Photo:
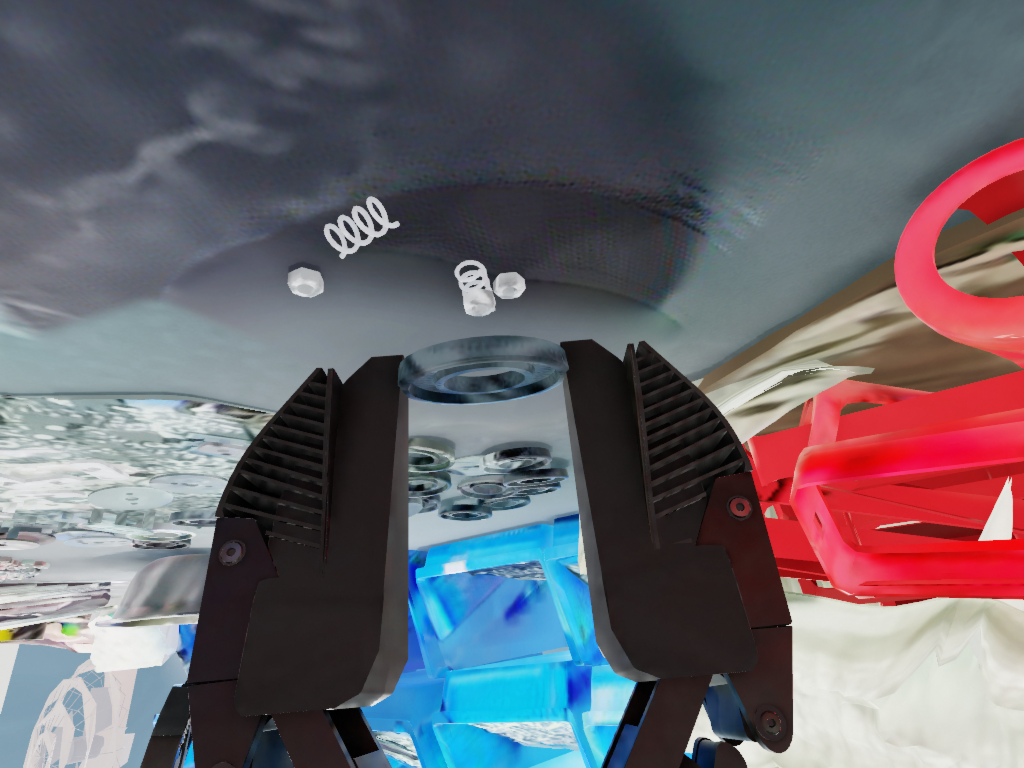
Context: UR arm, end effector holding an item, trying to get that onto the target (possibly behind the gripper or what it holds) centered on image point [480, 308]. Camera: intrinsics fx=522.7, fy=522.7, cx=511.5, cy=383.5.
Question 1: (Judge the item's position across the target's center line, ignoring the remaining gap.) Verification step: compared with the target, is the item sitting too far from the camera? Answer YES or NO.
NO

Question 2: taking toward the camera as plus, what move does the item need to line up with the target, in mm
-2.4 mm

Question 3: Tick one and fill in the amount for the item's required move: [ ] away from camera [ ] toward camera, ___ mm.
Away from camera, 2.4 mm

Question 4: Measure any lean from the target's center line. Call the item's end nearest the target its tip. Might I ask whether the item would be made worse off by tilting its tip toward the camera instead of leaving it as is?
Yes
